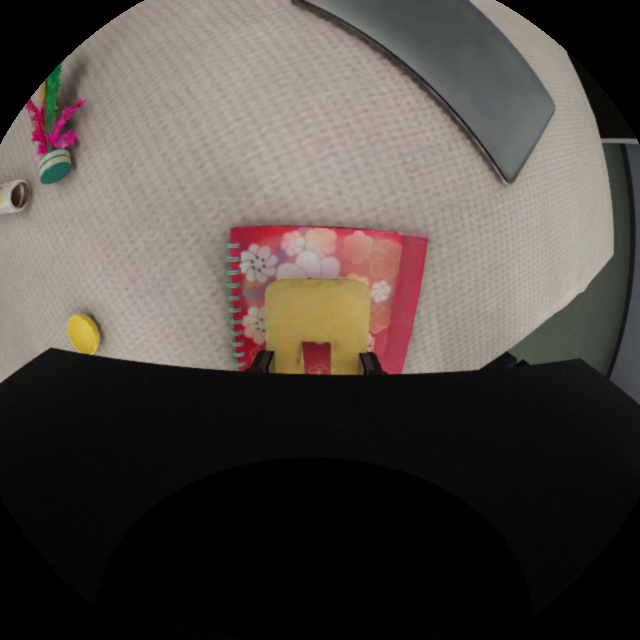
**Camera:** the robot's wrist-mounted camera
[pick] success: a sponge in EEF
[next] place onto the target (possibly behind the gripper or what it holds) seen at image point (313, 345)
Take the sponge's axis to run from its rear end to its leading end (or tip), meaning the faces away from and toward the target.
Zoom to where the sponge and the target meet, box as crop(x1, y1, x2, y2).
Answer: crop(140, 110, 520, 490)
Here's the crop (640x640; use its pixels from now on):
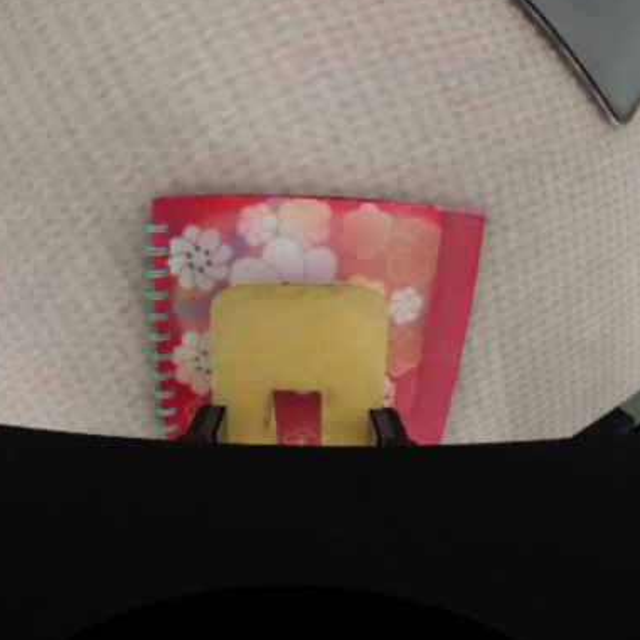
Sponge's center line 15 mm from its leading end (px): (298, 414)
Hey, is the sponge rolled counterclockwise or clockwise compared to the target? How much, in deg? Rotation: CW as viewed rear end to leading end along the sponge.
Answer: 2° counterclockwise
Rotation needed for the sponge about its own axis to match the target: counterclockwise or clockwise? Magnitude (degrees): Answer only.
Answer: 2° clockwise
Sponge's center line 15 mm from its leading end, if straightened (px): (302, 420)
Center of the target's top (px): (292, 397)
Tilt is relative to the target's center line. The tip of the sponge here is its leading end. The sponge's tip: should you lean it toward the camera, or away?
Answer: toward
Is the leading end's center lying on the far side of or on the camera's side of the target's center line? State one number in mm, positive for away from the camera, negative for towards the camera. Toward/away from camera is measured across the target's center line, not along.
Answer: -10.4
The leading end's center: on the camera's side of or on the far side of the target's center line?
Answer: Camera's side
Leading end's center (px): (298, 403)
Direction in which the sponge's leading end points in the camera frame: [0.00, -0.21, 0.98]
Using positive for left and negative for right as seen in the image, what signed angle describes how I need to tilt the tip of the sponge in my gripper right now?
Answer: 5°
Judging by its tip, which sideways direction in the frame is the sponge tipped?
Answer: Right
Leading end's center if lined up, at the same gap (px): (298, 422)
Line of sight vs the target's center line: 29°
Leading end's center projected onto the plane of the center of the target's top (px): (292, 379)
